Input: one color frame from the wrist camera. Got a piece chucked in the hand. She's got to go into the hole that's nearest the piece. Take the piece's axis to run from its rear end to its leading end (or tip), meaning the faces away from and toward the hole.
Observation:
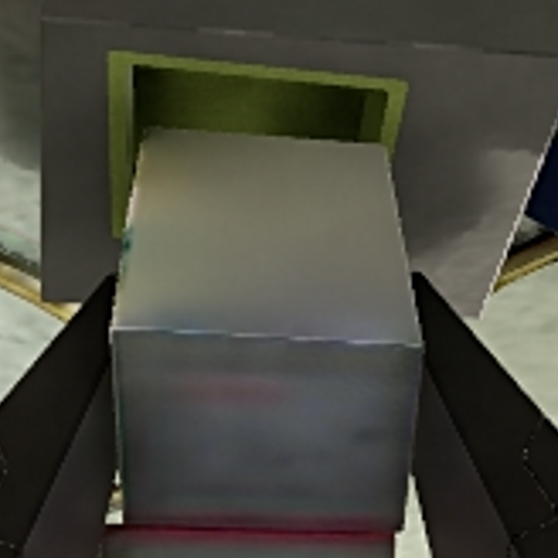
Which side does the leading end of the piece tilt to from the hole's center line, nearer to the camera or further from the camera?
Further

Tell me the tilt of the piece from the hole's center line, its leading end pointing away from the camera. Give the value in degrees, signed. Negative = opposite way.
12

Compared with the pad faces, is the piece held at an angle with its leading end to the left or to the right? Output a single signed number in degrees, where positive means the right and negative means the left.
0

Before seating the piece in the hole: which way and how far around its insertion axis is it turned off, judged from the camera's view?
counterclockwise 3°

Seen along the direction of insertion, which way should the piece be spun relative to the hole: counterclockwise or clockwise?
It should be spun clockwise.
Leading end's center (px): (263, 220)
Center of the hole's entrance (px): (251, 159)
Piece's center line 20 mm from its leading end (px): (263, 309)
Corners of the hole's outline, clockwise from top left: (125, 65), (398, 83), (357, 240), (116, 229)
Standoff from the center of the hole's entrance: 11.4 mm
